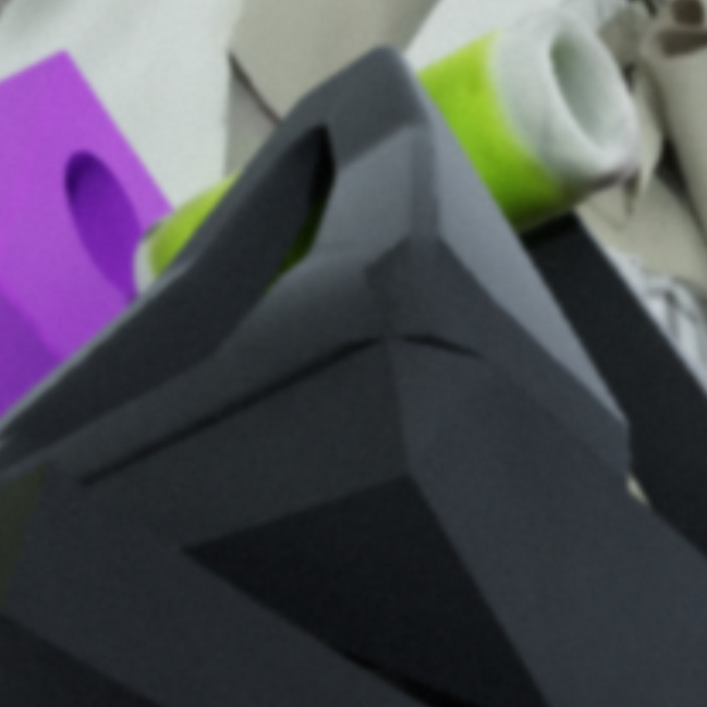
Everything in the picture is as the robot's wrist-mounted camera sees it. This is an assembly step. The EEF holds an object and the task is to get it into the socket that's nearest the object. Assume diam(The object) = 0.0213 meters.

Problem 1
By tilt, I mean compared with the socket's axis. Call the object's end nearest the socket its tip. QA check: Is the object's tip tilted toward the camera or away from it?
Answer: The tip is tilted 23° away from the camera.
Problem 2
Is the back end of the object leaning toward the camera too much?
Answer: Yes
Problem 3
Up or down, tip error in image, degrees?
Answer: Down 4°
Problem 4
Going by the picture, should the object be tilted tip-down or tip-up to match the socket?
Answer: tip-up
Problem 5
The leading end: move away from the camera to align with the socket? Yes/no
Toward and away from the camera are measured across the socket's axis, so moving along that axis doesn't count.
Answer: yes
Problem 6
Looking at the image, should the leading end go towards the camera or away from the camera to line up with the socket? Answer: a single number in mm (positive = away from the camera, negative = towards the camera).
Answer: +7.8
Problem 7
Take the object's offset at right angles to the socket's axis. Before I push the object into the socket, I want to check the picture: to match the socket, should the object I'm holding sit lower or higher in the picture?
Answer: higher
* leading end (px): [189, 289]
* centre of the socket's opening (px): [107, 221]
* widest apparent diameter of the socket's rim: 154 px
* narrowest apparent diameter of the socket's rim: 61 px
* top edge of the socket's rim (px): [78, 150]
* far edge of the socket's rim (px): [135, 213]
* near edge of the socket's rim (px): [77, 231]
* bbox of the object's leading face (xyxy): [129, 218, 244, 362]
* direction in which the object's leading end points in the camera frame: [-0.73, 0.37, 0.58]
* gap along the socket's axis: 10.6 mm
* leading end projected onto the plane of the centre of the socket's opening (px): [123, 316]
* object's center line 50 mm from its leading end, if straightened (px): [534, 147]
